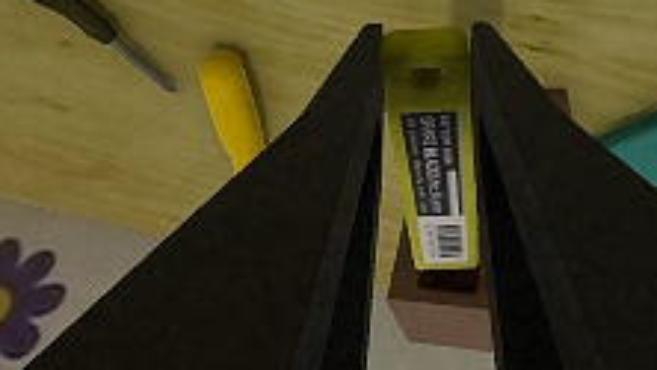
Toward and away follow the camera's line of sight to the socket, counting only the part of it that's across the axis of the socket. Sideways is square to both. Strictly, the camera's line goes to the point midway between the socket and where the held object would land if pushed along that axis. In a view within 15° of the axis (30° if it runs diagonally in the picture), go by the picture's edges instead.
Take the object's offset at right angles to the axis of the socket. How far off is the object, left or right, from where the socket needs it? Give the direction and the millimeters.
2 mm right
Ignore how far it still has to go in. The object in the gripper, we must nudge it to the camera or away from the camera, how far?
Away from the camera, 5 mm.
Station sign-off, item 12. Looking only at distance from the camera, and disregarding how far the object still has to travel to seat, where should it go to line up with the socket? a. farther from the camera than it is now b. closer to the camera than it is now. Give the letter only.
a
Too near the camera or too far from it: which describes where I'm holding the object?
Too near the camera.
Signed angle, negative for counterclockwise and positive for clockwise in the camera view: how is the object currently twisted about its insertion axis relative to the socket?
-11°
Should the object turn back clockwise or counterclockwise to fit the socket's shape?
clockwise
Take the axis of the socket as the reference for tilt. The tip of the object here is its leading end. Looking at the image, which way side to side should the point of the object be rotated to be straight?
Right
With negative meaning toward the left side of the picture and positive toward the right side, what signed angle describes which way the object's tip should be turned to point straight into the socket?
+5°
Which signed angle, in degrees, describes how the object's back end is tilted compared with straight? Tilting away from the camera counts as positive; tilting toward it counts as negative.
-14°
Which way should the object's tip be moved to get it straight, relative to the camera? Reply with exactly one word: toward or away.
toward
